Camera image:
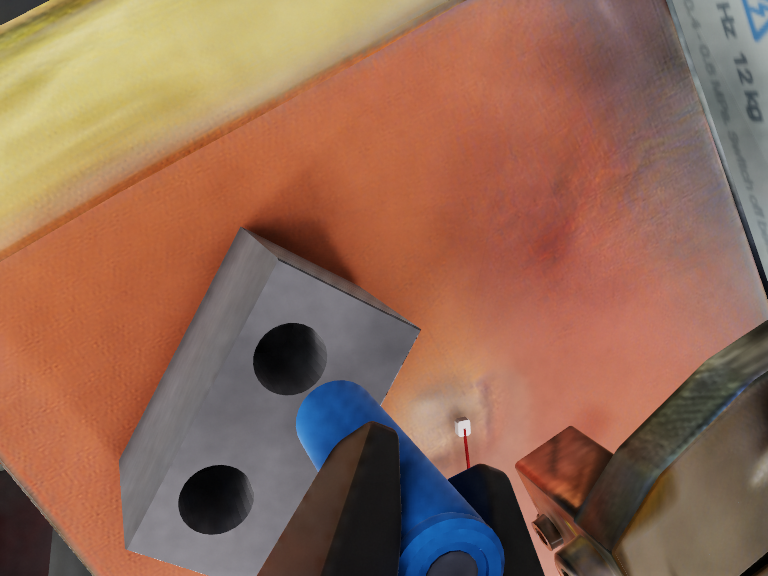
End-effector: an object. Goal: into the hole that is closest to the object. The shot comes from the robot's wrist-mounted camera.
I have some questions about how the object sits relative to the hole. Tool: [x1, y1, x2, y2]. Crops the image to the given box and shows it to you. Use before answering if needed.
[160, 236, 500, 576]
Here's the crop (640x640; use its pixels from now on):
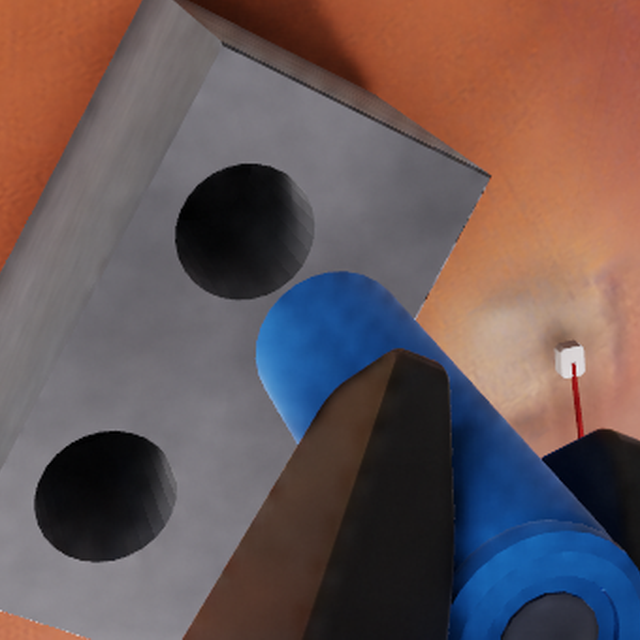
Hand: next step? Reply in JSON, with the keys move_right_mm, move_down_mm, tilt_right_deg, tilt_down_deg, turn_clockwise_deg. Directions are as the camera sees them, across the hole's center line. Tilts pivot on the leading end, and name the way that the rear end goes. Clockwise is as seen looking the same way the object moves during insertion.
{"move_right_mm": -1.9, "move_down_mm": -2.8, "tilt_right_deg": 0, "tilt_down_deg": -1, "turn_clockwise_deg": 0}
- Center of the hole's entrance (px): (245, 232)
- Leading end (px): (329, 342)
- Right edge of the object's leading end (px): (404, 333)
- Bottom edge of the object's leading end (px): (330, 414)
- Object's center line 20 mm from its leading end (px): (398, 436)
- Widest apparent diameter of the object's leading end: 157 px
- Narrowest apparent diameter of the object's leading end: 138 px
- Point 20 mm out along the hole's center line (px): (292, 294)
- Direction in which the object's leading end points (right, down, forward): [-0.33, -0.23, 0.92]
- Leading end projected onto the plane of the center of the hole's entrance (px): (263, 255)
